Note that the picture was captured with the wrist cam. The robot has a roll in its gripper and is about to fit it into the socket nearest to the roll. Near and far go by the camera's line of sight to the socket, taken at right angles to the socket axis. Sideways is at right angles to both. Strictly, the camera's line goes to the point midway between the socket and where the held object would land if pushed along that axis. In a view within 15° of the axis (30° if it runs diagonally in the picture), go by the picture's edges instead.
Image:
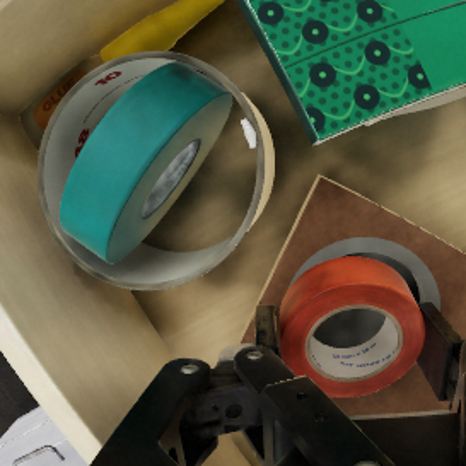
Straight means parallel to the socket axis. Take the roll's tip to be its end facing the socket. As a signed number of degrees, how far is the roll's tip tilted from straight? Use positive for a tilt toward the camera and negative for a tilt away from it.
+14°
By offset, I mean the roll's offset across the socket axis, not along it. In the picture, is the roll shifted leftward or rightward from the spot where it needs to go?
It's shifted leftward.
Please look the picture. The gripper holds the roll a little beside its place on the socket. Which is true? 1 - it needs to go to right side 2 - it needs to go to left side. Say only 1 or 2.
1
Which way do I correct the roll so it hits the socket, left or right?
right
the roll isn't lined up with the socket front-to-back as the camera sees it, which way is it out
forward, toward the camera
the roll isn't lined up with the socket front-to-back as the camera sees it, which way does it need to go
back, away from the camera
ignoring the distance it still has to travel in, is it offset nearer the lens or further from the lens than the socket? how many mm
nearer the lens, 6.0 mm
